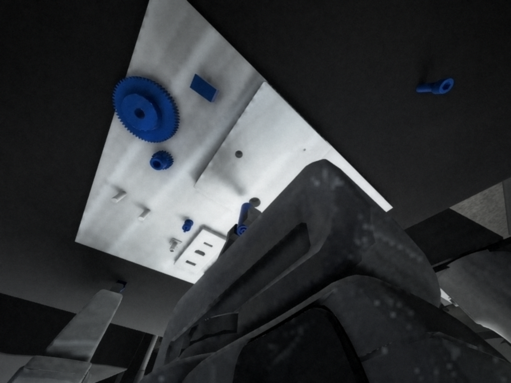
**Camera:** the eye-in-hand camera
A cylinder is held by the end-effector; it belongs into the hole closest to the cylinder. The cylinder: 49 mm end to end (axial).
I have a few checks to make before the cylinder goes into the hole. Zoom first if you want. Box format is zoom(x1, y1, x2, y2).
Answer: zoom(200, 160, 300, 260)
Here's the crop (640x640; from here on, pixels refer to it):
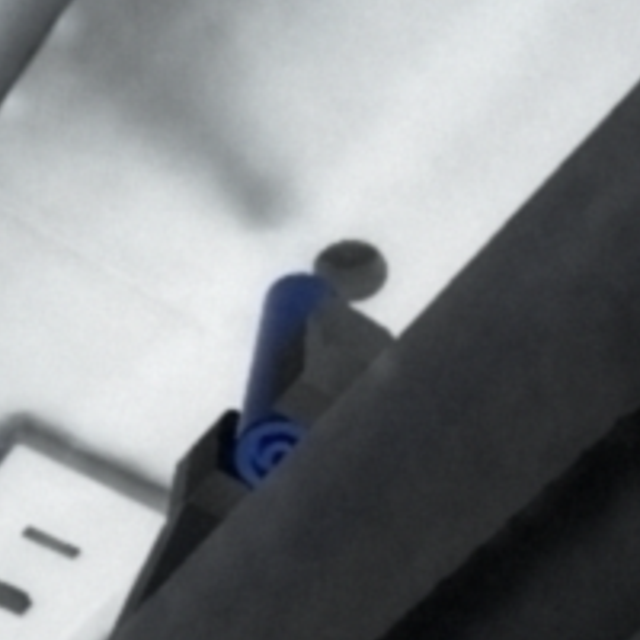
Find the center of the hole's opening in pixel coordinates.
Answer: [350, 272]
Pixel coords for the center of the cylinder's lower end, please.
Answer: [302, 305]
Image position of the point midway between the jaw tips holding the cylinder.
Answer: [287, 391]
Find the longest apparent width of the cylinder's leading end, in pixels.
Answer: 77 px
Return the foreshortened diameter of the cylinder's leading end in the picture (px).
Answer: 66 px
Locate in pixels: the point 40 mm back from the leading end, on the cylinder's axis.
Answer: [286, 424]
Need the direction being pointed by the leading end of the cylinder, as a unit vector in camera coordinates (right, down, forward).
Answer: [0.02, -0.42, 0.91]
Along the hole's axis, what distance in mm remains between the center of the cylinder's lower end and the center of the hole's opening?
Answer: 15.2 mm
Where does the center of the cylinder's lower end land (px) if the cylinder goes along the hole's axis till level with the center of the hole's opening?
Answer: [303, 264]
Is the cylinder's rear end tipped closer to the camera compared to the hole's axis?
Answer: Yes
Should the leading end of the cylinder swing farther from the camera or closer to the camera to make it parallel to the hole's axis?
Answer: Closer
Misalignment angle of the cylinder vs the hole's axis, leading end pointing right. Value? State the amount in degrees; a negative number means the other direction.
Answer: 2.7
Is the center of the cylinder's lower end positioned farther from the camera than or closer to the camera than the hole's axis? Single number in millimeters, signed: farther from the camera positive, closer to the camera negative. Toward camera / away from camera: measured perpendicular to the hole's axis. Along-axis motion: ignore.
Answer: -2.1
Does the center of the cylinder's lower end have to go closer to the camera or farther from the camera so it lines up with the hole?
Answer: Farther
